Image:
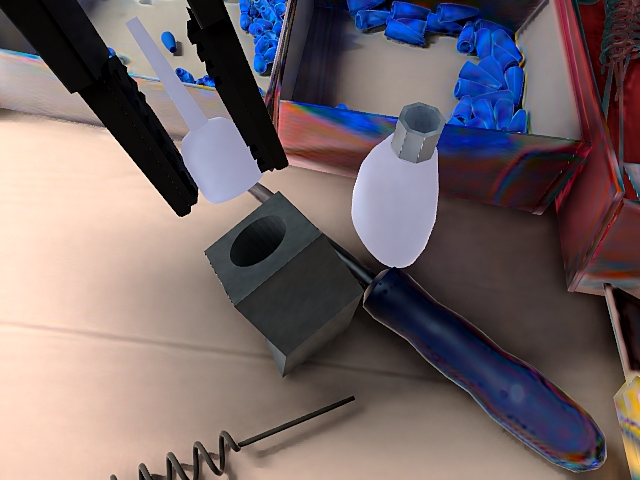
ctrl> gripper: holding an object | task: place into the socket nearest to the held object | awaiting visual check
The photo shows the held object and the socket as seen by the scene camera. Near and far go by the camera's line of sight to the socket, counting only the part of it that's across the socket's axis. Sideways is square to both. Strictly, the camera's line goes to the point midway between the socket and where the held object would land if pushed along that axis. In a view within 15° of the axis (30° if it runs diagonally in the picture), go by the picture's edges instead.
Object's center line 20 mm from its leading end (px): (194, 117)
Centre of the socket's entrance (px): (257, 240)

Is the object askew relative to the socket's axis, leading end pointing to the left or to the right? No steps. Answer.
Left

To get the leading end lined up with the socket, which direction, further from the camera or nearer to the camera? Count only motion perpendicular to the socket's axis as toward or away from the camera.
Nearer
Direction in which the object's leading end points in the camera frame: [0.44, 0.75, 0.50]
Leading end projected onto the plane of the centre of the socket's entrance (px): (271, 226)

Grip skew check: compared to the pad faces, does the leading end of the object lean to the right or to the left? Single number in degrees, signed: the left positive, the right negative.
-3

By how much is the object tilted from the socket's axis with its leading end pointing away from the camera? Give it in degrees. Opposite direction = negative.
-7

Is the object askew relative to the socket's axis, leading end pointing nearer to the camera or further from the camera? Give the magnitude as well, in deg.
Nearer, 7 degrees
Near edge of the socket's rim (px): (269, 255)
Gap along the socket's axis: 17 mm
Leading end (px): (236, 183)
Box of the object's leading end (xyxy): [207, 163, 266, 204]
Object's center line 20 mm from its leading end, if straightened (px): (189, 124)
